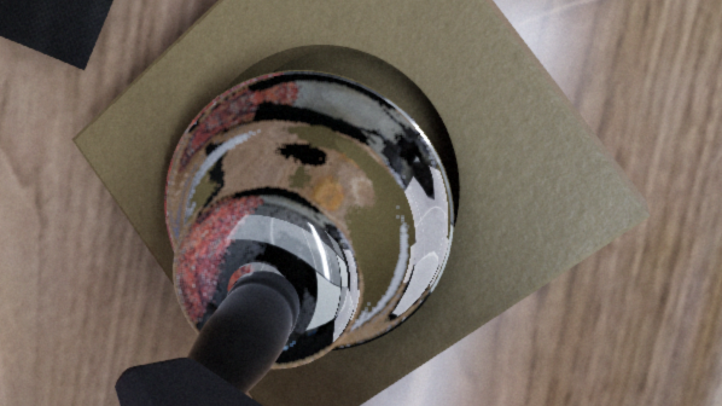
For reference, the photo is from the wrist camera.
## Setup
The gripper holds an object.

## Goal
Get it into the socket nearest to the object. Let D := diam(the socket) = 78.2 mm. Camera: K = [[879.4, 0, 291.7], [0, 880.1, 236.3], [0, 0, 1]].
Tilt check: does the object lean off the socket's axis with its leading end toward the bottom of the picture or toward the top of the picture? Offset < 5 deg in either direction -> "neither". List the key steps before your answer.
Leading end at (305, 215)
50 mm back along its center line: (259, 291)
If it were straight, that would be at (225, 246)
The difference has a component of 54.2 px toward the bottom of the picture
At about 4.8 px/mm, that's 54.2 / 4.8 = 11.3 mm
Its rear end leans asin(11.3 / 50) = 13° that way, so its leading end points toward the top of the picture
=> up

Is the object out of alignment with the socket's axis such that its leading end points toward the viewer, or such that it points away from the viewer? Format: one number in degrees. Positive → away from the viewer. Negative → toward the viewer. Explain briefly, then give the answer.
Leading end at (305, 215)
50 mm back along its center line: (259, 291)
If it were straight, that would be at (225, 246)
The difference has a component of 14.4 px toward the viewer
At about 4.33 px/mm, that's 14.4 / 4.33 = 3.3 mm
Its rear end leans asin(3.3 / 50) = 4° that way, so its leading end points away from the viewer
=> 4

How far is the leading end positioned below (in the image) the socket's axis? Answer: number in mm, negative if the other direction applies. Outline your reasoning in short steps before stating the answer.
Leading end at (305, 215), socket at (318, 188)
Gap along the axis ≈ 16.0 mm
Pushed straight in, it lands at (324, 208)
Its miss has a component of 21.0 px toward the bottom of the picture
Scale that way ≈ 3.61 px/mm
Offset = 21.0 / 3.61 = 5.8 mm
=> 5.8
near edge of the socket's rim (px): (451, 142)
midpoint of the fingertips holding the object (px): (119, 402)
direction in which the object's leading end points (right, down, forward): [0.21, -0.34, 0.92]
